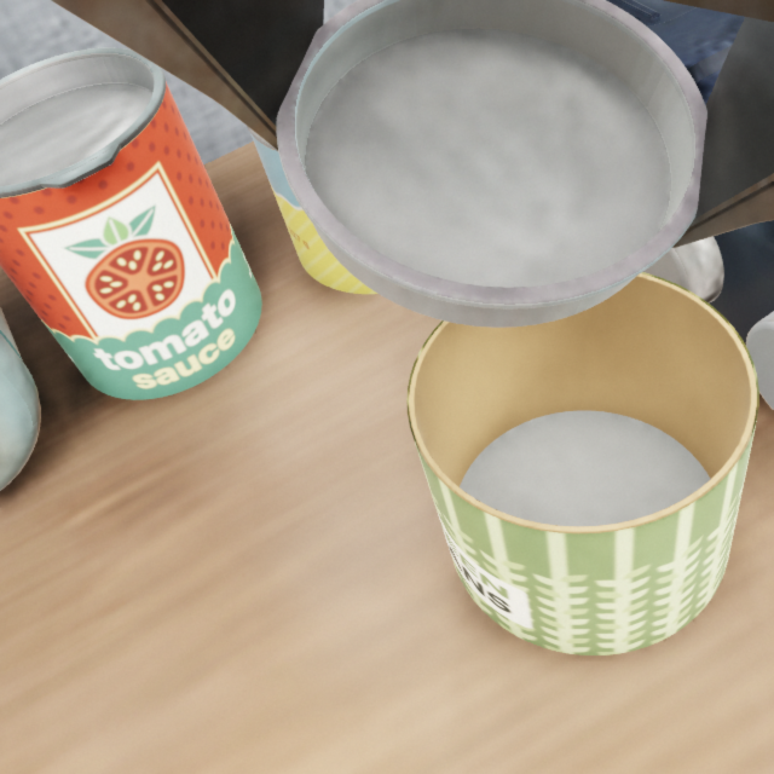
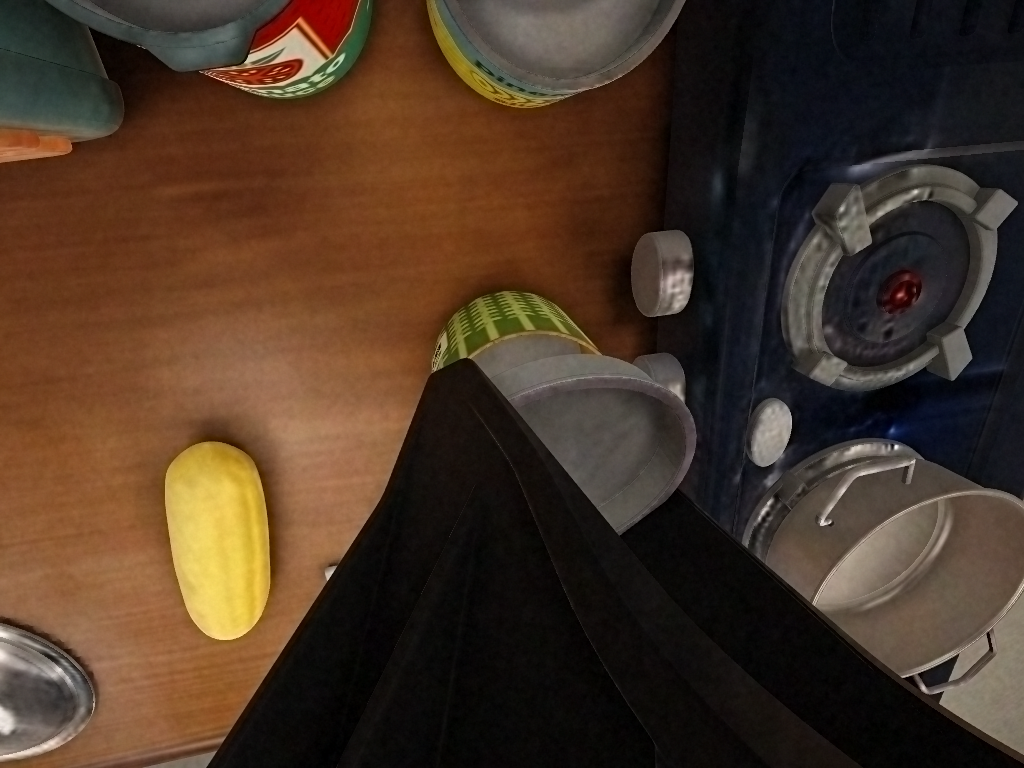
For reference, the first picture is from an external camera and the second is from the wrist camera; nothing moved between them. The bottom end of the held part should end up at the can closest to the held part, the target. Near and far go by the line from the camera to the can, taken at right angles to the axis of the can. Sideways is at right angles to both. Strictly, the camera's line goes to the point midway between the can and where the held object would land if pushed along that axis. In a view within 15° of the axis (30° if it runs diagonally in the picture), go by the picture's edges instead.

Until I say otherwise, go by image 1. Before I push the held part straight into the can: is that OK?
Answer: Not yet. Tilt the held part's rear end 13 deg left and 14 deg away from the camera, pivoting on its leading end. Shift the held part 11.4 mm right and 11.0 mm toward the camera. Then push it straight in.
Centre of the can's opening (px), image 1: (574, 382)
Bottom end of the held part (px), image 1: (486, 167)
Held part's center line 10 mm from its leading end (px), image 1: (494, 121)
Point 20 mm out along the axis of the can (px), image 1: (570, 307)
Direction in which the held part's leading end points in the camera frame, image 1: [-0.02, 0.44, 0.90]
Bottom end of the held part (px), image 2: (546, 452)
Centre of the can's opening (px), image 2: (532, 423)
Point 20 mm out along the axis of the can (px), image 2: (545, 456)
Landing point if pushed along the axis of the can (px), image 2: (516, 382)
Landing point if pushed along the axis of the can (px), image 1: (509, 344)
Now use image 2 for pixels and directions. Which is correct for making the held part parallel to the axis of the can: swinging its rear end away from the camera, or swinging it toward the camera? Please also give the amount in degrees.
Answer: 19 deg toward
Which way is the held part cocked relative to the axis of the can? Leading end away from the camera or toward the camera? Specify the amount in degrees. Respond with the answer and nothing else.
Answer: 19 deg toward
